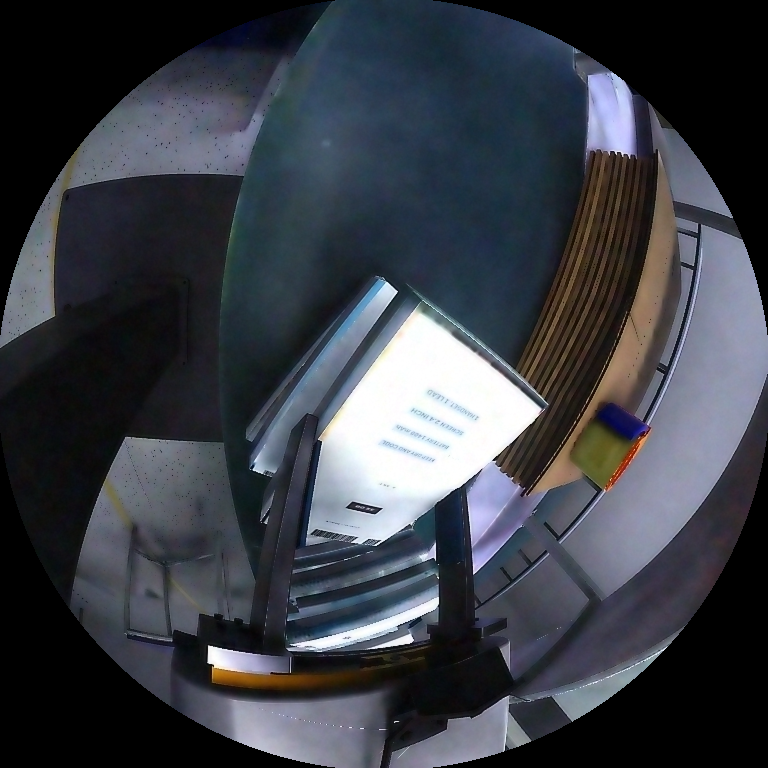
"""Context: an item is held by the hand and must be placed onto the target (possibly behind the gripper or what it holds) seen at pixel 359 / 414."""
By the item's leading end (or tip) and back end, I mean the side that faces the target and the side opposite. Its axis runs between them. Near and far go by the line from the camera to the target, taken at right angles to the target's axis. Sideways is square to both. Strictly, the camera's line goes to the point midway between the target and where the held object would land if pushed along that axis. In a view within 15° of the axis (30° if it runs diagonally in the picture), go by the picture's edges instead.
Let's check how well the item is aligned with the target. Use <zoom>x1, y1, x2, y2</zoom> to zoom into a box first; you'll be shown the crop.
<zoom>210, 190, 630, 610</zoom>
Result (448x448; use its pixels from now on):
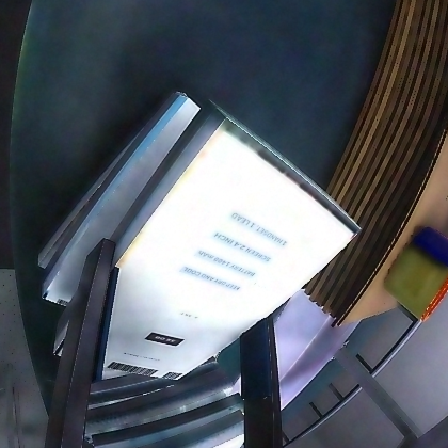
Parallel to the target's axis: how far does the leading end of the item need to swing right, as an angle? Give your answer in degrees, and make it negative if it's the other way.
-14.5
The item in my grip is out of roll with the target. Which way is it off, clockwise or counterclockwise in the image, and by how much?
Counterclockwise, by 8.3°.
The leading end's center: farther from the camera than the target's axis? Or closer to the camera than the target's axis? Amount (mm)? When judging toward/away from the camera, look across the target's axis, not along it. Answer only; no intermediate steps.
3.9 mm closer
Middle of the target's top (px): (159, 239)
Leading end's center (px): (184, 272)
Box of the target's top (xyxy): [41, 96, 272, 329]
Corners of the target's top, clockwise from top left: (188, 96), (272, 180), (142, 329), (41, 298)
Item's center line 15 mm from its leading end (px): (188, 295)
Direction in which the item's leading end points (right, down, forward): [-0.15, -0.56, 0.82]
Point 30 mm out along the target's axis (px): (176, 269)
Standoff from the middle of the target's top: 38.8 mm
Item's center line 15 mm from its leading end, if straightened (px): (195, 292)
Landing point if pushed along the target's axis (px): (160, 233)
